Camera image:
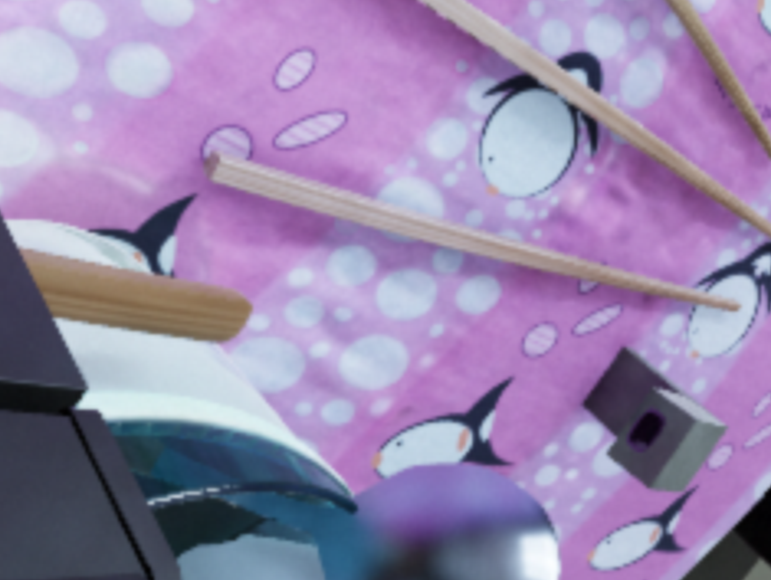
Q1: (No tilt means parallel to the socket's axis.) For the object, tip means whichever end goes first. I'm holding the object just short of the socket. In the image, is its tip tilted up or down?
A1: Up

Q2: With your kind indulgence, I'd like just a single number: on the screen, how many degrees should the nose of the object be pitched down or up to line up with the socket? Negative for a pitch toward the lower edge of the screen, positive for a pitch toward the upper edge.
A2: -5°

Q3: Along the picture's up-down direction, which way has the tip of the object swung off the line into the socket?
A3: Upward

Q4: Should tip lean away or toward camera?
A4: toward

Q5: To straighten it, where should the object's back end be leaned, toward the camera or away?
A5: It should be leaned away from the camera.

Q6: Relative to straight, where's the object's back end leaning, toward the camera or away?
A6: It's leaning toward the camera.

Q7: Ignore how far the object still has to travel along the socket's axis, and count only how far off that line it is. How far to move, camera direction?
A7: 2 mm away from the camera.

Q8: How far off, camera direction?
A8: 2 mm too close to the camera.

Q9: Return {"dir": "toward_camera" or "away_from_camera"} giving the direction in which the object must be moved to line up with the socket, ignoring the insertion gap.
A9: {"dir": "away_from_camera"}
